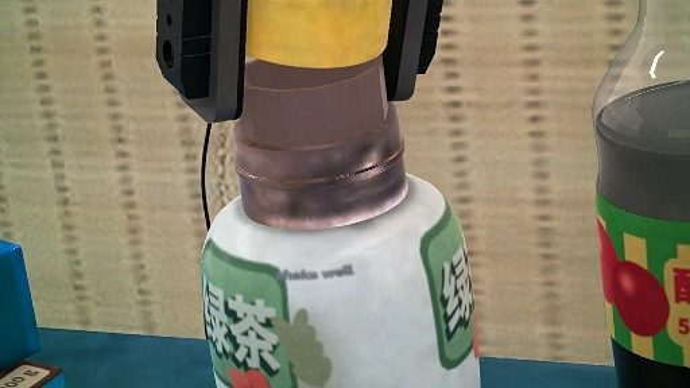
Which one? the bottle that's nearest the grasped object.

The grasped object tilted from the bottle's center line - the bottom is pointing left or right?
left
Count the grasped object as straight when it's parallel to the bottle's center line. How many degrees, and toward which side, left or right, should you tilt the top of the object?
13 degrees, left
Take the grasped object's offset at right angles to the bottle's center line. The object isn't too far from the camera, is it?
Yes, it is.
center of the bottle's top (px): [308, 66]
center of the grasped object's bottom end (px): [300, 33]
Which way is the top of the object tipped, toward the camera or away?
toward
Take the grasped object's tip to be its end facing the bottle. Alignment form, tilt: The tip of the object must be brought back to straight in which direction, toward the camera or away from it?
The tip must be brought back 7° toward the camera.
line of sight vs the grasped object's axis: 68°
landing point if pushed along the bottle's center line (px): [304, 63]
